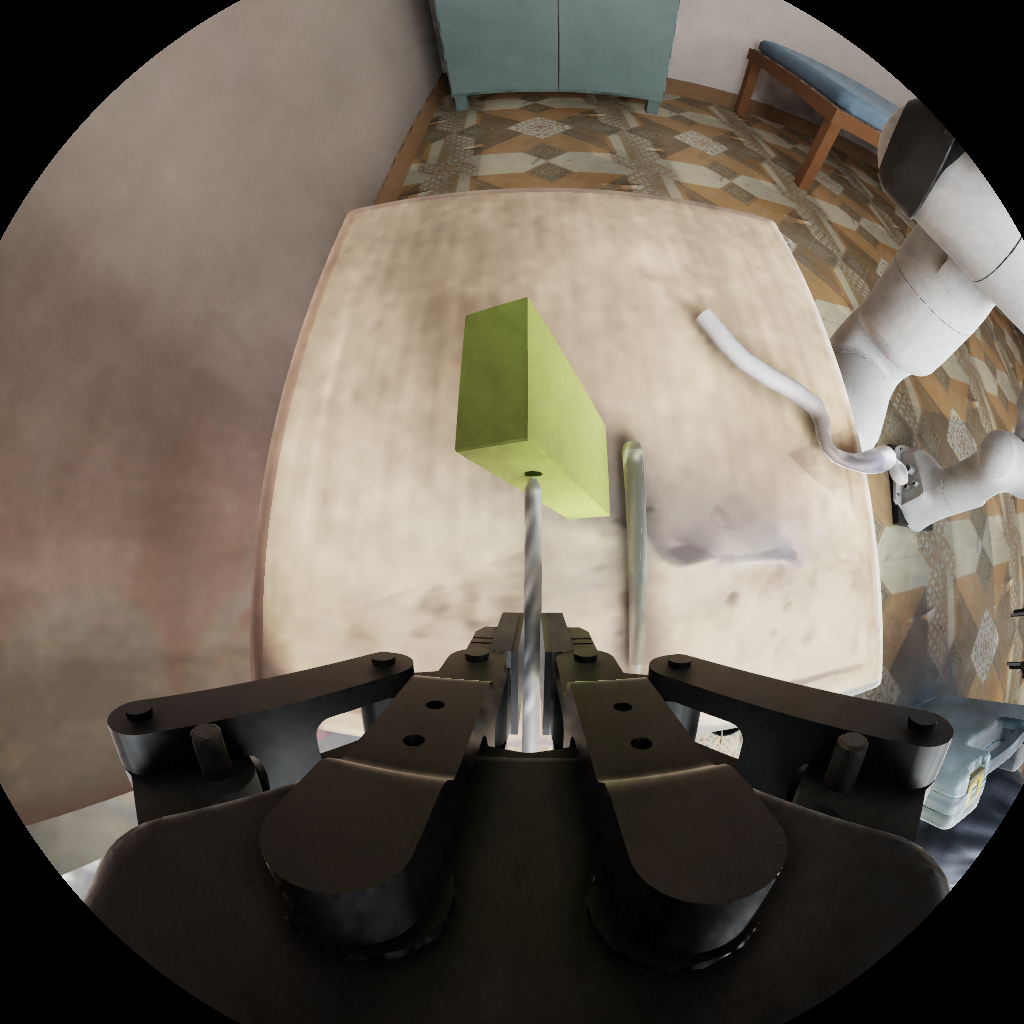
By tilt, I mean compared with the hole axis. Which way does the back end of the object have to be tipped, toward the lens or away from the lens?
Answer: Toward the lens

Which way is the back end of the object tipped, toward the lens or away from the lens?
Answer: Away from the lens
